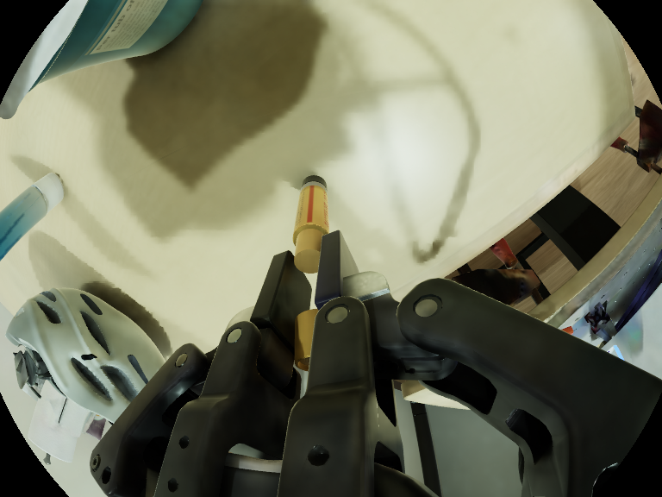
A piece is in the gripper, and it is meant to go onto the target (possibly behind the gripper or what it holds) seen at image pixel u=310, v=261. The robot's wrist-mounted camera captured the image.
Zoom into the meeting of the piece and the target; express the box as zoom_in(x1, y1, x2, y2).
zoom_in(260, 240, 380, 360)
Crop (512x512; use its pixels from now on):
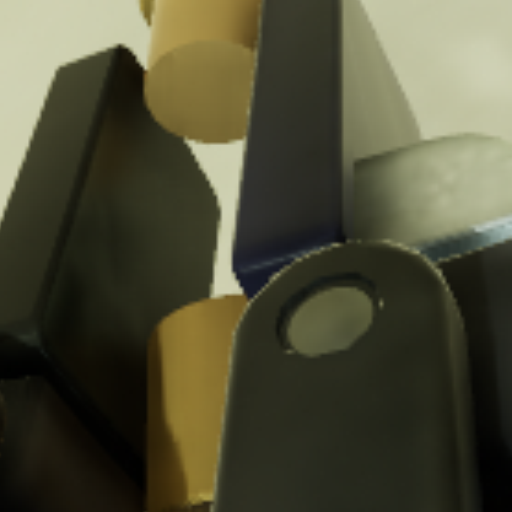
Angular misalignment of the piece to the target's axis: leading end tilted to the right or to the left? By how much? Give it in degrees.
2 deg left
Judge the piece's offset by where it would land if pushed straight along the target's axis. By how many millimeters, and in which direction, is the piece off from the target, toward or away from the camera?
7.9 mm away from the camera
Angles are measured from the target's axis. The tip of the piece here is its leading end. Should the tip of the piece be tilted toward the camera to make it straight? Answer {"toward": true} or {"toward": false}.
{"toward": false}
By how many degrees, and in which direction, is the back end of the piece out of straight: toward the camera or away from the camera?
5°, away from the camera
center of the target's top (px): (213, 94)
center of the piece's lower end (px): (249, 344)
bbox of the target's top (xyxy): [145, 40, 281, 143]
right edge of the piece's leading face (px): (349, 341)
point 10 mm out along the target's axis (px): (210, 180)
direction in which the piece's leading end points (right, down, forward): [-0.07, -0.68, 0.73]
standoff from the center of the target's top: 19.7 mm
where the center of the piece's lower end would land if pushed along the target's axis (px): (248, 161)
